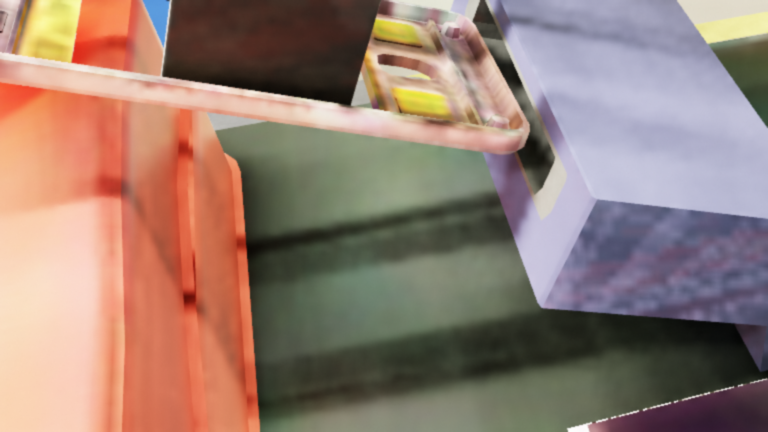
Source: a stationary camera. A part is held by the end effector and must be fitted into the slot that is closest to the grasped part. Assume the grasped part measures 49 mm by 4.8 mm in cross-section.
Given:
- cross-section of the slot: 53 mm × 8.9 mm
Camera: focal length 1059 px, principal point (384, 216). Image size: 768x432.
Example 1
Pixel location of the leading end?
(496, 80)

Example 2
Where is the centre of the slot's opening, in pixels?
(507, 88)

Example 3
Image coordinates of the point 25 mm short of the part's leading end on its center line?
(366, 59)

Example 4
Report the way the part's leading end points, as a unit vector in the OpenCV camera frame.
[0.95, 0.12, 0.28]

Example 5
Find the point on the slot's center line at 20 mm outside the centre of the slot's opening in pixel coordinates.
(403, 73)

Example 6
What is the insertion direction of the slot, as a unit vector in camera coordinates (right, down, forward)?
[0.95, 0.10, 0.29]

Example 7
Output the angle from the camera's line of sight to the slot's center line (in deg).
68

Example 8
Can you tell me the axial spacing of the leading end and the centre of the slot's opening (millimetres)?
1.4

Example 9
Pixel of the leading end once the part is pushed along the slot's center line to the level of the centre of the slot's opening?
(504, 82)

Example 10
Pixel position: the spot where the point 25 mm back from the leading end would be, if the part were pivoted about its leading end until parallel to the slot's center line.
(367, 62)

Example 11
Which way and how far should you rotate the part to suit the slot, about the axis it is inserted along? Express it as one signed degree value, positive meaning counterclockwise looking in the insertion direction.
-6°

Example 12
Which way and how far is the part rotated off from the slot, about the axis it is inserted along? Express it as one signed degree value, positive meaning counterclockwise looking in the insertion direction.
+6°

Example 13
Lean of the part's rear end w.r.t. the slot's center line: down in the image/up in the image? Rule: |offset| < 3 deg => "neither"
neither

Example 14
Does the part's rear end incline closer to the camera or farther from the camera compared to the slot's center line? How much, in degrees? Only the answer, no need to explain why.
1 deg farther

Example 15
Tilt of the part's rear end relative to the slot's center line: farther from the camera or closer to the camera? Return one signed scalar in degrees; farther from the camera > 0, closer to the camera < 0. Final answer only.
1

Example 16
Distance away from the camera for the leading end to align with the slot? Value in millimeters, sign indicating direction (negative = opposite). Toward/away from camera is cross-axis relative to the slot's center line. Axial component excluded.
-1.9

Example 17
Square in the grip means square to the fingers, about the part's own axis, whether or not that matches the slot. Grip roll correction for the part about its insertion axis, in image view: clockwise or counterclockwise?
clockwise

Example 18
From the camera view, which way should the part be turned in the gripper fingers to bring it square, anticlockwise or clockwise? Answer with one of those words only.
clockwise
